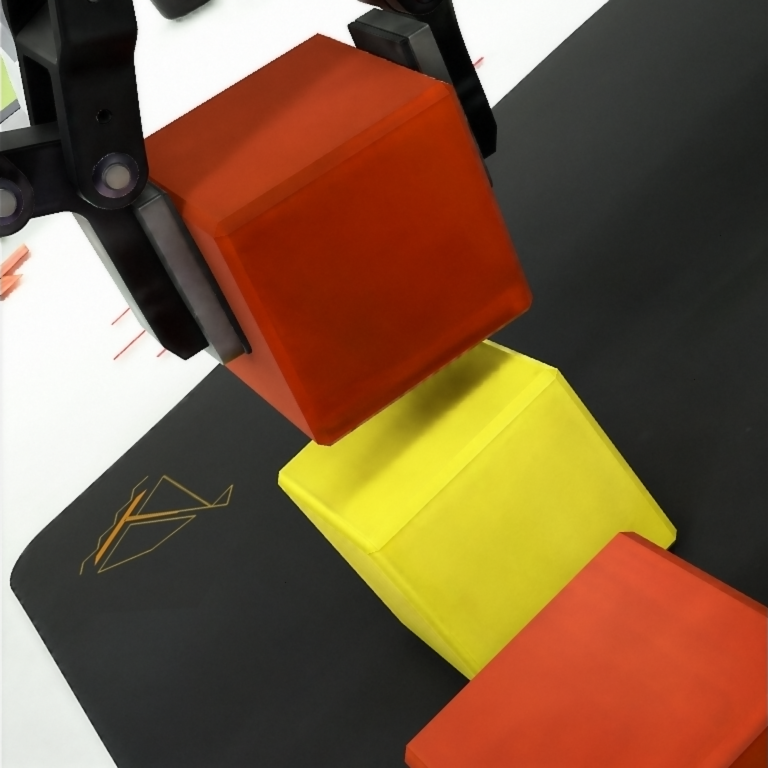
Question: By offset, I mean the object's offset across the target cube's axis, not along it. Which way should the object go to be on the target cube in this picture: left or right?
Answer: left

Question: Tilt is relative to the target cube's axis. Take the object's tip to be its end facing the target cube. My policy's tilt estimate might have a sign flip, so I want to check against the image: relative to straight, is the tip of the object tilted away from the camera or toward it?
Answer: The tip is tilted away from the camera.

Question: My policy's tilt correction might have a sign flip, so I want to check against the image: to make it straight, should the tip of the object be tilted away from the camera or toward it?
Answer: The tip should be tilted toward the camera.

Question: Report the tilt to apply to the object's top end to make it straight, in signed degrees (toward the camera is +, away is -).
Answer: -8°

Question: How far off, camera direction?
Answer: 7.1 mm too far from the camera.

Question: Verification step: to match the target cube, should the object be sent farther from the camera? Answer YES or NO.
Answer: NO

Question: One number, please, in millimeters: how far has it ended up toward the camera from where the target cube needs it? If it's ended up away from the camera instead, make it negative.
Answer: -7.1 mm

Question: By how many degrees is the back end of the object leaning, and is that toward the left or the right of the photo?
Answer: 12°, toward the right.
